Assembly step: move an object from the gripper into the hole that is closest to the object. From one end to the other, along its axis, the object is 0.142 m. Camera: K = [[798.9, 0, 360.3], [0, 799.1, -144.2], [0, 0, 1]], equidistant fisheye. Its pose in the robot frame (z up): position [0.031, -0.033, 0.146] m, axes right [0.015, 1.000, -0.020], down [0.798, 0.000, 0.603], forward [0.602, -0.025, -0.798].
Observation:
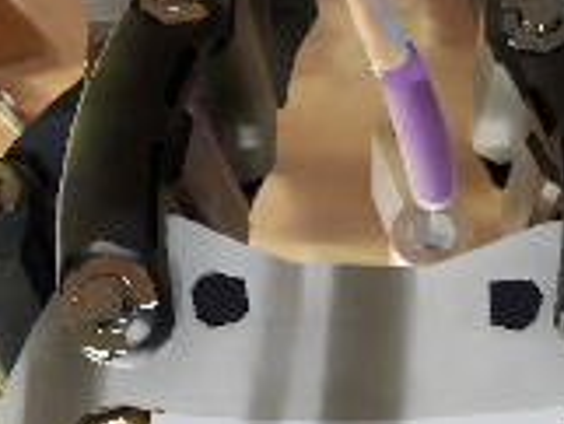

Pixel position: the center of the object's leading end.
(433, 191)

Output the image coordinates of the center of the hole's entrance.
(431, 232)

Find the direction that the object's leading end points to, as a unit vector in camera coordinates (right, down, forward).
[0.16, 0.77, 0.61]

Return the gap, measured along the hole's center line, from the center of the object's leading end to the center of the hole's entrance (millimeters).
21.5 mm

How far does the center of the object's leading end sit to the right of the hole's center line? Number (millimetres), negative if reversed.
-0.9

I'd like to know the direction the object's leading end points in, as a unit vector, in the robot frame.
[0.99, 0.14, -0.03]

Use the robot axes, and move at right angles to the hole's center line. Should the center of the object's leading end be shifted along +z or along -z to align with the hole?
+z

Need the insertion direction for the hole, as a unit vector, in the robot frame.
[1.00, 0.00, 0.00]

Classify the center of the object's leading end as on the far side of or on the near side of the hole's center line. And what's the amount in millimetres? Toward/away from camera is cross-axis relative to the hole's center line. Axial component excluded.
far side, 2.5 mm
